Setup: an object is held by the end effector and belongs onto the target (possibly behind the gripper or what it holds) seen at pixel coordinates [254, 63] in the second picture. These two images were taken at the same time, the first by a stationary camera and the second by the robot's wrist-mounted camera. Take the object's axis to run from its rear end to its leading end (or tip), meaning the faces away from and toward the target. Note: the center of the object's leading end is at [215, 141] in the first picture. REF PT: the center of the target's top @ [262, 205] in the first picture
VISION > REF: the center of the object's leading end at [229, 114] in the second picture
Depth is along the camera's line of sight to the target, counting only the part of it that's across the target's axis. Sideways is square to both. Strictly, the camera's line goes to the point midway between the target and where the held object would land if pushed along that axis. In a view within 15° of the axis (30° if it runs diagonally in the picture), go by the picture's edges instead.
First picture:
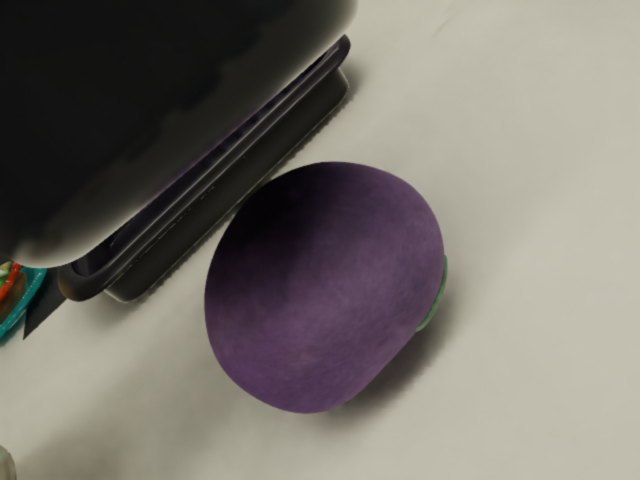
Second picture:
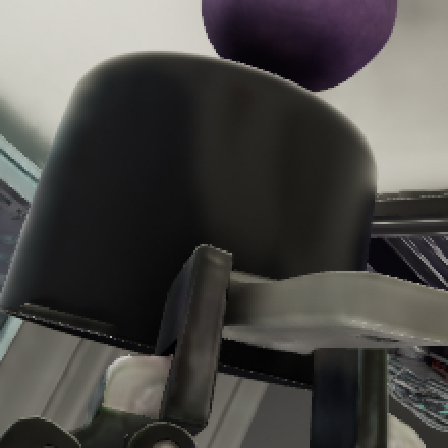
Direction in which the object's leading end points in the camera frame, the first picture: [0.62, 0.73, 0.29]
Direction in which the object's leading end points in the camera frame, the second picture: [0.24, -0.94, 0.23]
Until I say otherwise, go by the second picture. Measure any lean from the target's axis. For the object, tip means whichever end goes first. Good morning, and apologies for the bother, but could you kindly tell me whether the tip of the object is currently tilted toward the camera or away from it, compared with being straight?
Toward
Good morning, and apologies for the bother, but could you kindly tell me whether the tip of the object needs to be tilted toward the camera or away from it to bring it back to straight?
Away
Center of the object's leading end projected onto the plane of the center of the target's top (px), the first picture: [265, 195]
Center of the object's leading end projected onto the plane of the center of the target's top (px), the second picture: [254, 71]
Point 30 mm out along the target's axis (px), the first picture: [186, 125]
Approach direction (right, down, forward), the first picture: [0.56, 0.62, 0.55]
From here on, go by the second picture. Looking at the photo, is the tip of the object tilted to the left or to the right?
To the left.
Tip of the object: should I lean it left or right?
Right.
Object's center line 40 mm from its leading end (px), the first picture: [101, 9]
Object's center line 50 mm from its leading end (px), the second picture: [189, 255]
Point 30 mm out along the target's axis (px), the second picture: [216, 127]
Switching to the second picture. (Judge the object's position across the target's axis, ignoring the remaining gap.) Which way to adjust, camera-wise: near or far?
Near.
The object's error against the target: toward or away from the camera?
Away
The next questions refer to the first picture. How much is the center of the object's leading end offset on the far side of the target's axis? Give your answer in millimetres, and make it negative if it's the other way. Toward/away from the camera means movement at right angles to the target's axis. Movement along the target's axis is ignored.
3.4
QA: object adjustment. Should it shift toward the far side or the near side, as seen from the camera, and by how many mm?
Near side, 3.4 mm
